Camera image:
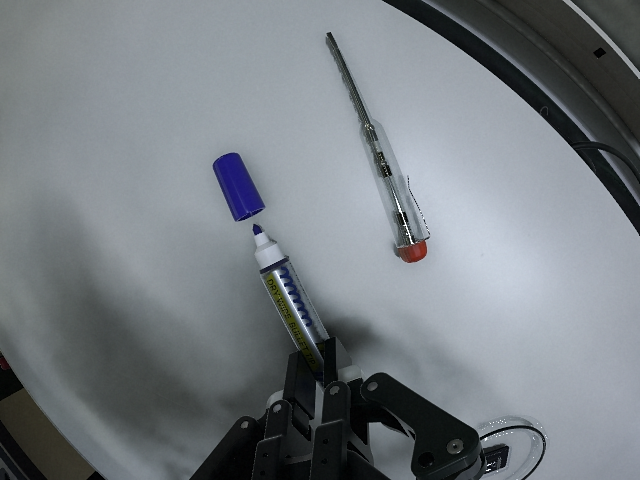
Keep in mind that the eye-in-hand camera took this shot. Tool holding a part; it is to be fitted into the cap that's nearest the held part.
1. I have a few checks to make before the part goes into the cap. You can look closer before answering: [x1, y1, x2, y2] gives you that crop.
[200, 190, 300, 290]
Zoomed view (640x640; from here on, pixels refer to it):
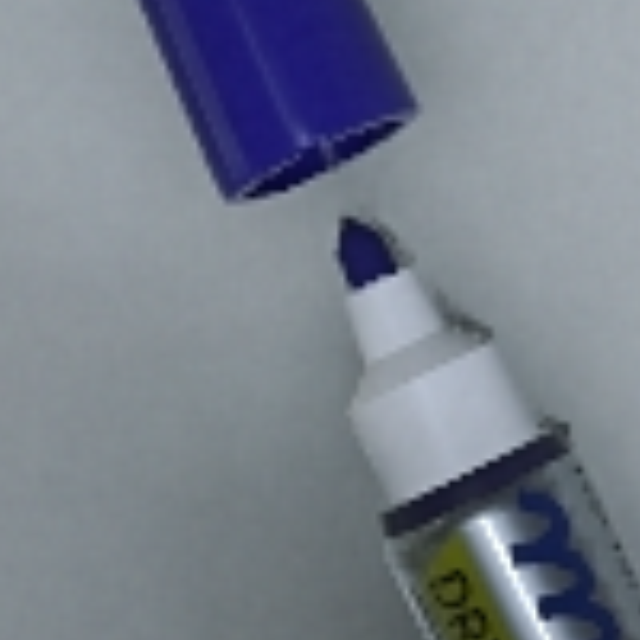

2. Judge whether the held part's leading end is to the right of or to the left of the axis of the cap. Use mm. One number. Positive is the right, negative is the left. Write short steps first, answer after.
Leading end at (343, 212), cap at (324, 159)
Gap along the axis ≈ 4.8 mm
Pushed straight in, it lands at (320, 163)
Its miss has a component of 6.0 px to the left
Scale that way ≈ 11.38 px/mm
Offset = 6.0 / 11.38 = 0.5 mm
Answer: -0.5

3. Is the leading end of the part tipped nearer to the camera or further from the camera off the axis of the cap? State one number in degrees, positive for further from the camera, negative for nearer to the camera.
0

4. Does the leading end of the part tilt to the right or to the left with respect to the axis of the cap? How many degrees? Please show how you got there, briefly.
Leading end at (343, 212)
30 mm back along its center line: (491, 520)
If it were straight, that would be at (492, 520)
The difference has a component of 1.1 px to the left
At about 11.36 px/mm, that's 1.1 / 11.36 = 0.1 mm
Its rear end leans asin(0.1 / 30) = 0° that way
Answer: 0°
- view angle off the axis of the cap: 82°
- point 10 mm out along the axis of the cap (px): (373, 262)
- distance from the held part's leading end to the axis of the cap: 1.7 mm
